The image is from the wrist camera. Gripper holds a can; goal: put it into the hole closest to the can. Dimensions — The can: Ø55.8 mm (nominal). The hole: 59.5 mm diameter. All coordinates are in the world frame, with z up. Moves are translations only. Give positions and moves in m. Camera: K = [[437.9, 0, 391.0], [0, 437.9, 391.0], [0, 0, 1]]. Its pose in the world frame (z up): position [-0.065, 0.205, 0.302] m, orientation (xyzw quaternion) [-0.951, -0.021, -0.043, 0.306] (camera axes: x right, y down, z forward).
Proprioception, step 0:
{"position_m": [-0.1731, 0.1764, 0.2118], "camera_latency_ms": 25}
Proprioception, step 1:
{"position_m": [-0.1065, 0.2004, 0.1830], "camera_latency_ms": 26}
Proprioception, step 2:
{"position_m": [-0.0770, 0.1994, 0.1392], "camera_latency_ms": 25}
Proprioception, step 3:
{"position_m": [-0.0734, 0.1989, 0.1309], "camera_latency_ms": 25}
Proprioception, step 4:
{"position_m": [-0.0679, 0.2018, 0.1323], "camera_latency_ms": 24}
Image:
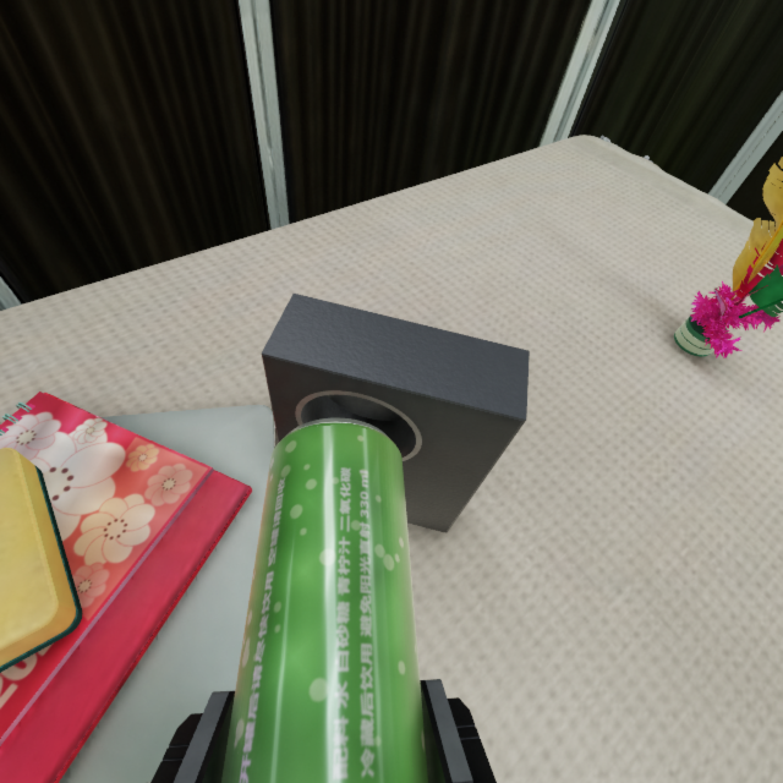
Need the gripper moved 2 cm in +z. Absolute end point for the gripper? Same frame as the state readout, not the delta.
[-0.0679, 0.2018, 0.1523]

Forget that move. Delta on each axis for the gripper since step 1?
[0.0386, 0.0014, -0.0507]

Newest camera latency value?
24 ms
